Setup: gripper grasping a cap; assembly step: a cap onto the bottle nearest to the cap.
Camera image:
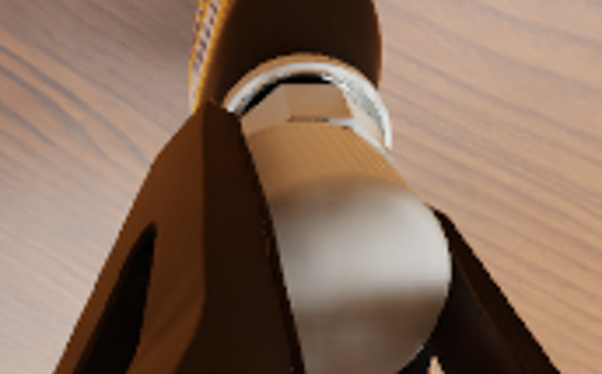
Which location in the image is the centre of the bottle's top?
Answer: (316, 185)
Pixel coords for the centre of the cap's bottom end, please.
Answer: (293, 230)
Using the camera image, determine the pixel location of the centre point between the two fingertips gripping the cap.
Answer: (309, 196)
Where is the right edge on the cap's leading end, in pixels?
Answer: (400, 190)
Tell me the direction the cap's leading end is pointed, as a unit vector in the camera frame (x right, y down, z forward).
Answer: [-0.24, -0.26, 0.93]
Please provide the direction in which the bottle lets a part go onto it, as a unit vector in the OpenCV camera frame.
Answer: [-0.10, -0.34, 0.93]
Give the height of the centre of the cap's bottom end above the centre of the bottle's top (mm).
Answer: 19 mm
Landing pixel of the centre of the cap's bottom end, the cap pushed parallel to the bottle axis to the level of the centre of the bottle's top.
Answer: (276, 159)
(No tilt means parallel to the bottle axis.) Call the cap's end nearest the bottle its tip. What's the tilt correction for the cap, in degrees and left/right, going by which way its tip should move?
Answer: 9° right
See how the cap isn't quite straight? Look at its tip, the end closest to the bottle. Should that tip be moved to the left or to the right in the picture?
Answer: Right
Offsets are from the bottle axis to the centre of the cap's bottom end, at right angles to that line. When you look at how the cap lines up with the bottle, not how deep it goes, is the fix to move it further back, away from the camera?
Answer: Yes
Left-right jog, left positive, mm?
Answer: -5 mm
